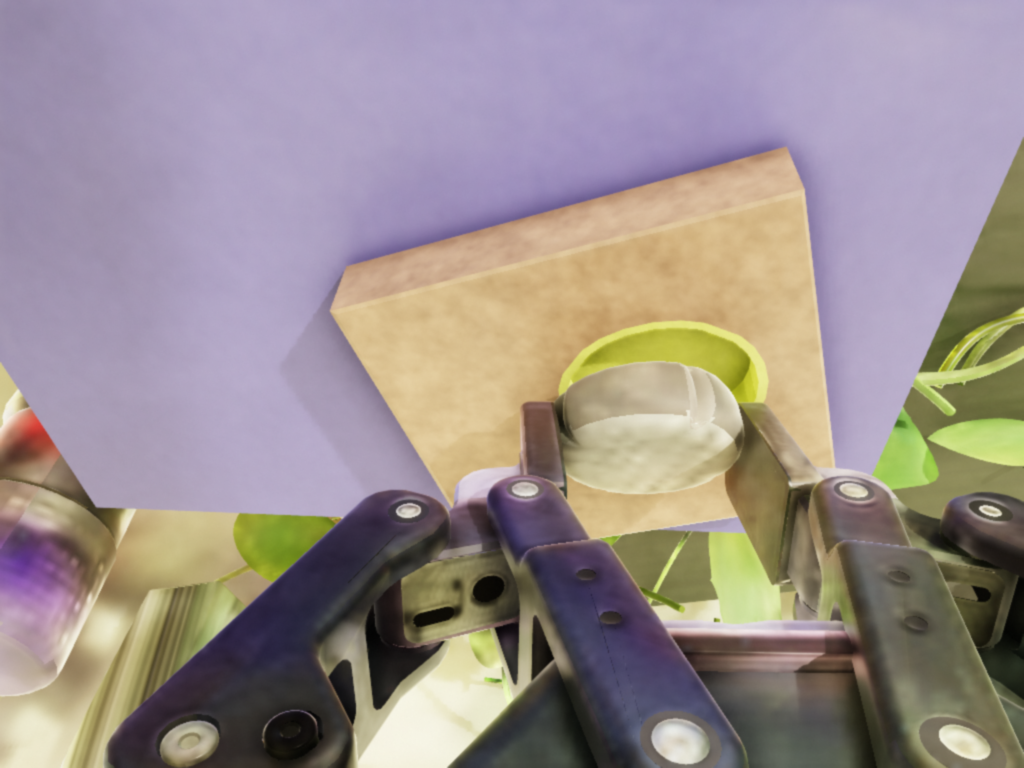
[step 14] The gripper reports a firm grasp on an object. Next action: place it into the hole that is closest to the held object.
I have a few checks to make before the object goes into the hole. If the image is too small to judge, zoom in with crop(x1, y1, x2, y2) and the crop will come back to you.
crop(350, 160, 830, 640)
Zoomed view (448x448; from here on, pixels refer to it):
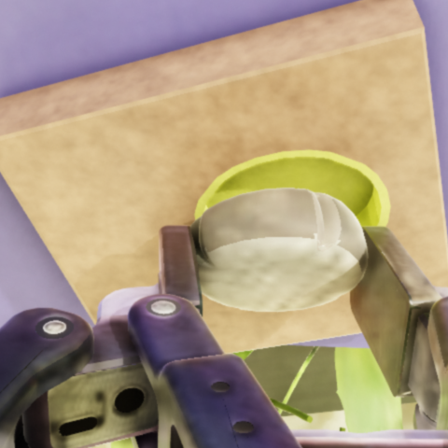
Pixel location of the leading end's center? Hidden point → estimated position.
[269, 225]
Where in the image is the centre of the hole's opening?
[290, 217]
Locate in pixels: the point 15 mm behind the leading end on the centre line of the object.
[275, 281]
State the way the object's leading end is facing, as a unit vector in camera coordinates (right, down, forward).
[0.00, -0.82, 0.58]
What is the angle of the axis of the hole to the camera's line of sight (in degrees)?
44°
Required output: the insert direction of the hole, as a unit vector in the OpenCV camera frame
[0.06, -0.68, 0.73]
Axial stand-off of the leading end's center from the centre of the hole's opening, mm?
5.2 mm
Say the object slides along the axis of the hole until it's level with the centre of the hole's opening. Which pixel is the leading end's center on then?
[268, 210]
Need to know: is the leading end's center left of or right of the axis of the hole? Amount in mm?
Left, 5.1 mm
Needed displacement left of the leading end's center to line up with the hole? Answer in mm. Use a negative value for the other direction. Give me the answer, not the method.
-5.1
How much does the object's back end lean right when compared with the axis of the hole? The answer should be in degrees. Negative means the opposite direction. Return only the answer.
+1
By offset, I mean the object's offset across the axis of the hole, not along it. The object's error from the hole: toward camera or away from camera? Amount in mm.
Toward camera, 3.2 mm.
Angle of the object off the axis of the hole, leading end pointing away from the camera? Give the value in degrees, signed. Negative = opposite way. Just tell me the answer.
-12
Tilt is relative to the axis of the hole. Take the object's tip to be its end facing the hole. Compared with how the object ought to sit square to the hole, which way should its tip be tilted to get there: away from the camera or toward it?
Away from the camera
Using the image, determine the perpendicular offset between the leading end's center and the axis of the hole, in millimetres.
6.0 mm
